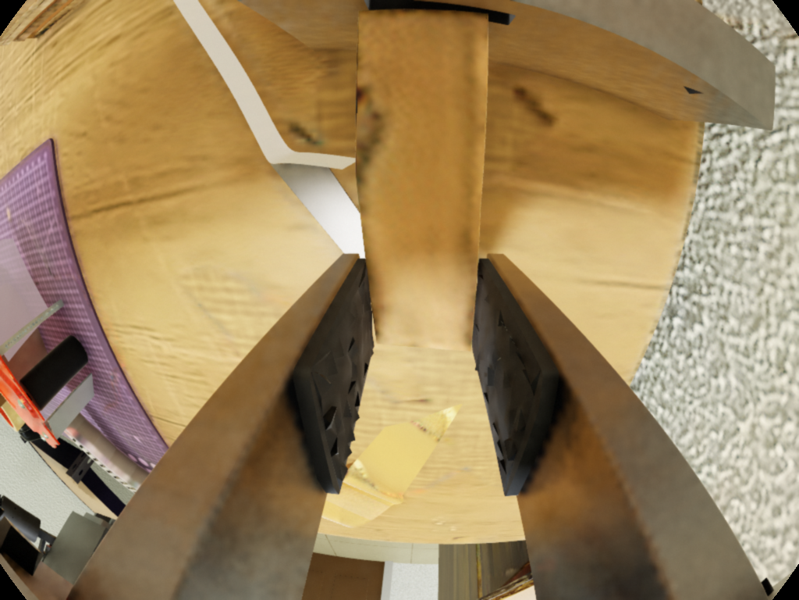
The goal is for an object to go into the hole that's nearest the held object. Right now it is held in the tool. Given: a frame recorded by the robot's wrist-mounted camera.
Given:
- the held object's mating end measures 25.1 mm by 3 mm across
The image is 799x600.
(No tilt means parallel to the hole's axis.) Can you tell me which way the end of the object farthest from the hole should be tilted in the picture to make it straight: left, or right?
Left
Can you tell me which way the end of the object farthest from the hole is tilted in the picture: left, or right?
Right
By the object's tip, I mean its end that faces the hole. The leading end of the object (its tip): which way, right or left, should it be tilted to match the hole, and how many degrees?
Right, 5.5°
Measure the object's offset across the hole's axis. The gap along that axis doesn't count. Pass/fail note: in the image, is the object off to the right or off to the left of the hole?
Off to the left
